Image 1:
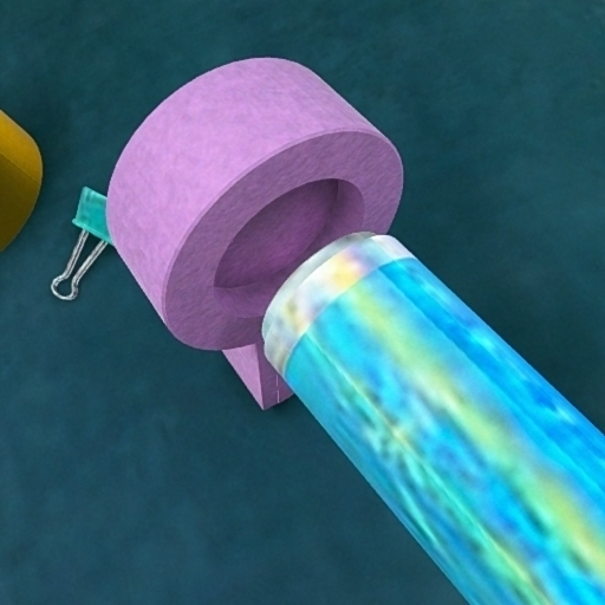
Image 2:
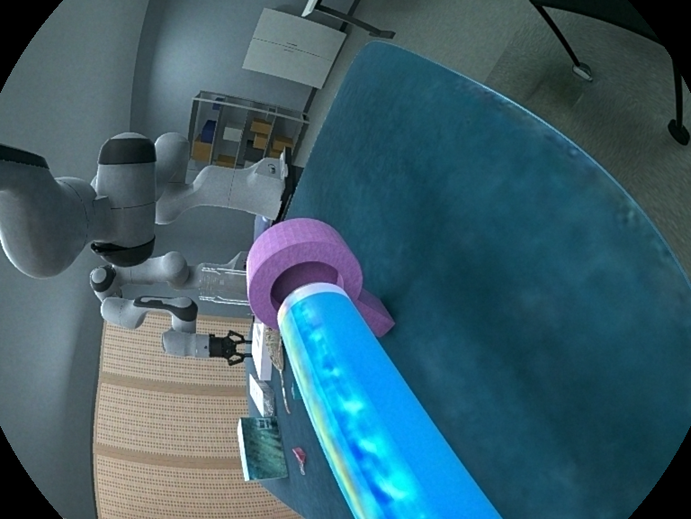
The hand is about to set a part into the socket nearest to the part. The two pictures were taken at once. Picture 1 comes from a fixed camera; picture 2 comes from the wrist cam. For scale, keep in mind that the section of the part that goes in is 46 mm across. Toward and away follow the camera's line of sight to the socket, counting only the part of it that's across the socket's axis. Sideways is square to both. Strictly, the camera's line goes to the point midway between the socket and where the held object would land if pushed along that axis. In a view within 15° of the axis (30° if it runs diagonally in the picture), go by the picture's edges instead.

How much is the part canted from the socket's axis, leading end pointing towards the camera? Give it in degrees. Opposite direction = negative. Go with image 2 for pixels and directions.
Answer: -1
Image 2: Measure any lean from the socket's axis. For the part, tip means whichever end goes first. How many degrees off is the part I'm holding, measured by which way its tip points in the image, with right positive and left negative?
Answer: -4°
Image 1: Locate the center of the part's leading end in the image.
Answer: (322, 290)
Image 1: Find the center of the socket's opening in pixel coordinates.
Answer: (292, 253)
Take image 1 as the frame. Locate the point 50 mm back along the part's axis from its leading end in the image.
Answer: (456, 433)
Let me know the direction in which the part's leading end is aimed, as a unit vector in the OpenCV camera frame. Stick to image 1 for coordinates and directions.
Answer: [-0.61, -0.68, 0.41]
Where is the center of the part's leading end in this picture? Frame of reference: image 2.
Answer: (312, 308)
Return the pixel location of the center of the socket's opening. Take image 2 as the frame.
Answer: (307, 293)
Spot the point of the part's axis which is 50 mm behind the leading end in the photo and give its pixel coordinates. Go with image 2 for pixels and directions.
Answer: (342, 371)
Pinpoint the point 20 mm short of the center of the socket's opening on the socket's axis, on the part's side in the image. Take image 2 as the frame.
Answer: (315, 313)
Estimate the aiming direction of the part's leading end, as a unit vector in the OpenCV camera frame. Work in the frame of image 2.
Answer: [-0.38, -0.49, 0.78]
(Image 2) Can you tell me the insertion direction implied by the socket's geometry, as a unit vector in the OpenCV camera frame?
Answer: [-0.33, -0.52, 0.79]
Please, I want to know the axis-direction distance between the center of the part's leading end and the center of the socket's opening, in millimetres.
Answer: 14.9 mm
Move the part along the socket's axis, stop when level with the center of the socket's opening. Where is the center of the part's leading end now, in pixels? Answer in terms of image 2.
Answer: (307, 293)
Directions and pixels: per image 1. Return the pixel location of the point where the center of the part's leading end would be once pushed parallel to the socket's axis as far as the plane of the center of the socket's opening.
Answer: (291, 253)
